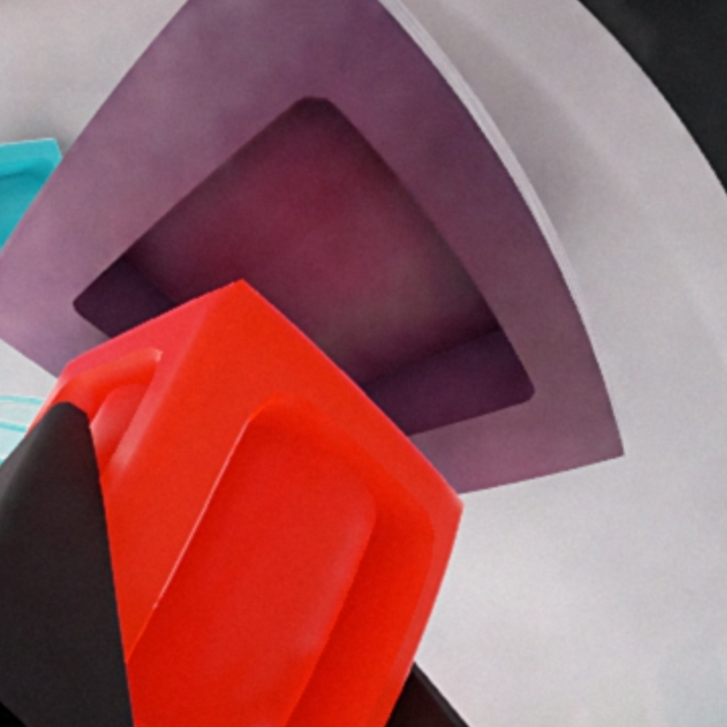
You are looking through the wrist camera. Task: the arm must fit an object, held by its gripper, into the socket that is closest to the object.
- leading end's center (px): [257, 421]
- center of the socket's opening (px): [299, 344]
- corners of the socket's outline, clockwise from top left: [67, 306], [316, 85], [539, 397], [281, 468]
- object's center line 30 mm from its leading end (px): [157, 628]
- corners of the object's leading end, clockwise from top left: [70, 355], [244, 266], [471, 500], [260, 488]
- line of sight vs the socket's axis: 48°
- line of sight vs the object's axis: 68°
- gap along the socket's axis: 8.4 mm
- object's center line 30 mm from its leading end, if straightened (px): [186, 639]
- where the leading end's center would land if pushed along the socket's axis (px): [270, 373]
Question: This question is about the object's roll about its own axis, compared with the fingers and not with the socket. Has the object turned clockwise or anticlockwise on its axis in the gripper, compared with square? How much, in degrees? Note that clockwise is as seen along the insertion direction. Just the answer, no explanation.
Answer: clockwise, 1°
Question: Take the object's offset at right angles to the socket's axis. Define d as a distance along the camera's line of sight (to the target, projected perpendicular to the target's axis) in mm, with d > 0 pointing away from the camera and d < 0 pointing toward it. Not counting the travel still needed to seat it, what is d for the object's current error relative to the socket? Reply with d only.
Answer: 7.6
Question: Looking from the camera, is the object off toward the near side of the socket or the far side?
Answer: Far side
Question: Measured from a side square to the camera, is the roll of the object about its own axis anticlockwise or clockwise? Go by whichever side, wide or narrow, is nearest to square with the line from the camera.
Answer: clockwise
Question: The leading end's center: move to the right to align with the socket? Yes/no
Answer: yes
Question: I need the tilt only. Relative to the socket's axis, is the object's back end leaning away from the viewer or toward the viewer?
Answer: away
